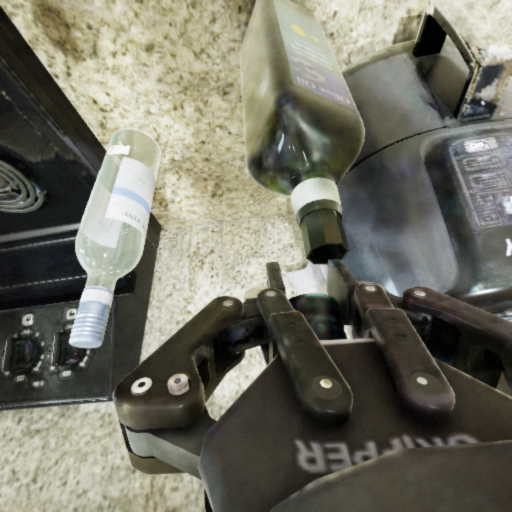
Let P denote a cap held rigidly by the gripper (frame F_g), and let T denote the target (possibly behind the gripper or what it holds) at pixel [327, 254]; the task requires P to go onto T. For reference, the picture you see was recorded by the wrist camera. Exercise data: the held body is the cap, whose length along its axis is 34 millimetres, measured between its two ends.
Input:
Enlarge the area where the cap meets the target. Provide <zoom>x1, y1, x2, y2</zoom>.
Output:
<zoom>220, 210, 400, 390</zoom>
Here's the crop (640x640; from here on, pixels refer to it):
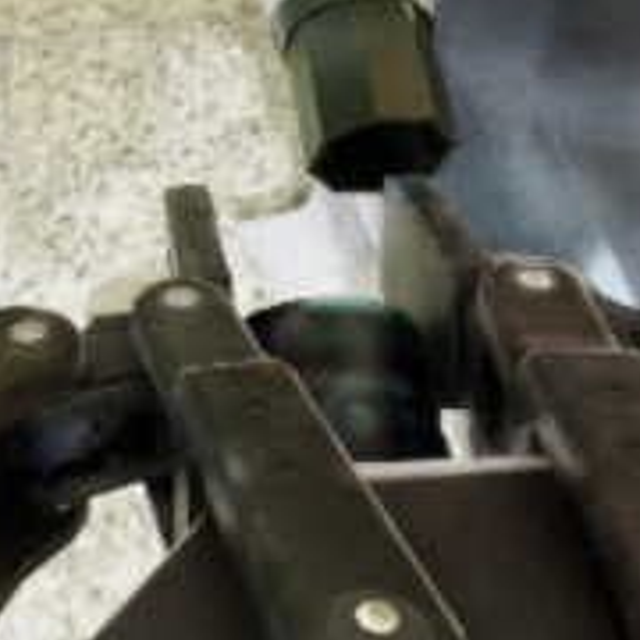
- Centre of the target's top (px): [382, 157]
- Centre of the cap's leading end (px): [316, 351]
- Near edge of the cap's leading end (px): [301, 297]
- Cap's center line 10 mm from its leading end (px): [327, 412]
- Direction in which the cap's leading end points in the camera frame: [-0.04, -0.76, 0.65]
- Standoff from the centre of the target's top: 34.7 mm
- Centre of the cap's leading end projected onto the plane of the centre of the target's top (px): [284, 157]

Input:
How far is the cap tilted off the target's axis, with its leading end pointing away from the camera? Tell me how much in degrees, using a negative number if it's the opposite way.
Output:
8

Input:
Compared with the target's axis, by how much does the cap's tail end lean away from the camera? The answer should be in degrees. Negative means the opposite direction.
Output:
-8

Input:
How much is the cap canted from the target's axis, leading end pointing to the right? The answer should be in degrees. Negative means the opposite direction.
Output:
-1

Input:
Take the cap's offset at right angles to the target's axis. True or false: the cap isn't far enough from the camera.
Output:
True

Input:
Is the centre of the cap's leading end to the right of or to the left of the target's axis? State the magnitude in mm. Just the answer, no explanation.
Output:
Left, 15.9 mm

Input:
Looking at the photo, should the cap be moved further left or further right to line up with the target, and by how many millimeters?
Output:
Further right, 15.9 mm
